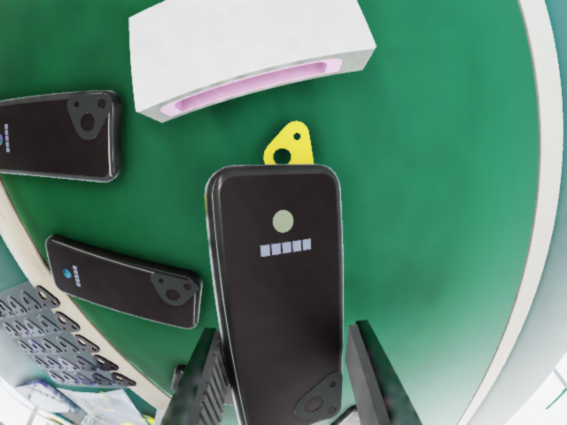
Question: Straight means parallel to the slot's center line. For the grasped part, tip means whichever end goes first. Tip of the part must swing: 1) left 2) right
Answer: 1
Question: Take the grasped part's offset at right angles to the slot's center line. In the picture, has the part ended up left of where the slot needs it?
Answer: No
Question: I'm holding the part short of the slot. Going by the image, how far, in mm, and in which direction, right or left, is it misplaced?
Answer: 2 mm, right
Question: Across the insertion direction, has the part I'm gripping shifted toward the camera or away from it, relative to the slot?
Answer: It has shifted away from the camera.
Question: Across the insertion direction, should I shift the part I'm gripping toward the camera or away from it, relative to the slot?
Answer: I should shift it toward the camera.
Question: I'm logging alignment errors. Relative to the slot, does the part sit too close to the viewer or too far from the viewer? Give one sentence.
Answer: It sits too far from the viewer.
